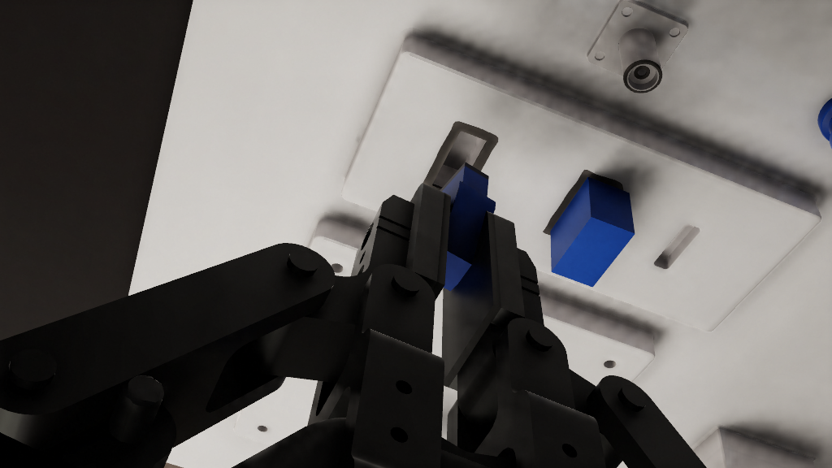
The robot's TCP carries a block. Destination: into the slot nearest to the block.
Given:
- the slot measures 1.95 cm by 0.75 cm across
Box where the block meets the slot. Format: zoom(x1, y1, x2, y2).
zoom(340, 60, 570, 290)
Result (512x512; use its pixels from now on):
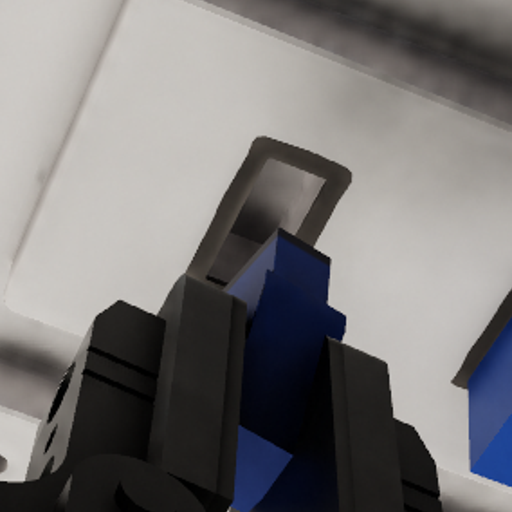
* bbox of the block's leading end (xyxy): [184, 226, 332, 362]
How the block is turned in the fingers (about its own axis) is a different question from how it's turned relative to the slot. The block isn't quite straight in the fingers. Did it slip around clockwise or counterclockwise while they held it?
It slipped around clockwise, 8 degrees.
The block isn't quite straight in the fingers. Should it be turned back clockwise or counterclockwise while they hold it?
It should be turned back counterclockwise, 8 degrees.
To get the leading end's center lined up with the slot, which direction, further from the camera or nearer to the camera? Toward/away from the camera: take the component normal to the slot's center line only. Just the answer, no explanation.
further
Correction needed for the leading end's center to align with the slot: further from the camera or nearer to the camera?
further
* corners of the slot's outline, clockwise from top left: (268, 156), (328, 179), (261, 301), (203, 279)
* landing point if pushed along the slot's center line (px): (267, 196)
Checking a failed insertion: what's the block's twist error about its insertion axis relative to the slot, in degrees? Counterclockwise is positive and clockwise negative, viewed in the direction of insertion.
-11°
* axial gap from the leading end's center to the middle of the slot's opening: 18.4 mm
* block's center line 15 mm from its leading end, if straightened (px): (245, 389)
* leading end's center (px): (256, 296)
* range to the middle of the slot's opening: 21.6 cm
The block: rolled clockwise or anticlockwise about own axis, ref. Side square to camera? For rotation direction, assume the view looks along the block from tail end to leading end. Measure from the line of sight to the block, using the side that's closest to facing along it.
clockwise
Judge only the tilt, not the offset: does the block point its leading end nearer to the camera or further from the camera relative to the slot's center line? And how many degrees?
0 degrees
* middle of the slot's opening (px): (264, 230)
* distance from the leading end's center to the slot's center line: 5.0 mm
